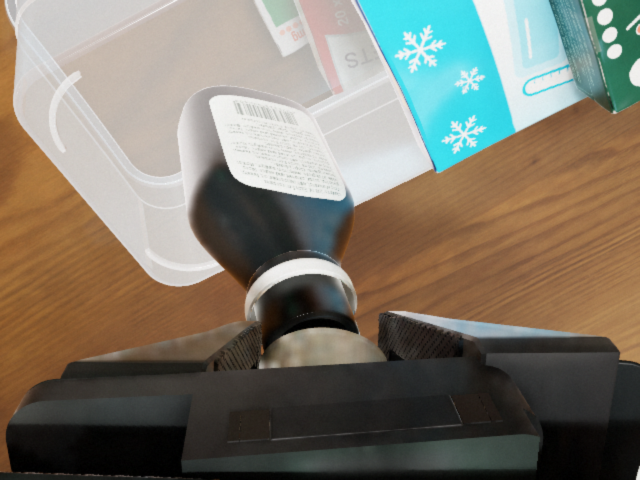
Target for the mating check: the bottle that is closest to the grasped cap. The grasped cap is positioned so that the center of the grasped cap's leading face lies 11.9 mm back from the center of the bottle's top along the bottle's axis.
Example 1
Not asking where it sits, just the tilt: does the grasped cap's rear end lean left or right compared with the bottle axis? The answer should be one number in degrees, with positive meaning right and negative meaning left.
-15
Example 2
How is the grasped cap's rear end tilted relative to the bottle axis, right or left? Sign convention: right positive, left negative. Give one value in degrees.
-15
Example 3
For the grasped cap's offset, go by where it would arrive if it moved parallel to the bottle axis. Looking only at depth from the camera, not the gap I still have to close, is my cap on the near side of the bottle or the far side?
It's on the near side.
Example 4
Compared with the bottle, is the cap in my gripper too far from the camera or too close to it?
It's too close to the camera.
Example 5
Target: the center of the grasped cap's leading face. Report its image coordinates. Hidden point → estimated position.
(323, 369)
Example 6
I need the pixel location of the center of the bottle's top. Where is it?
(313, 346)
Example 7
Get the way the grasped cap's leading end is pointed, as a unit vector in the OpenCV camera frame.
[0.02, -0.67, 0.74]
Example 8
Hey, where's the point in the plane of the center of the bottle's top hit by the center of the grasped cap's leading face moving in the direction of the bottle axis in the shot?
(312, 333)
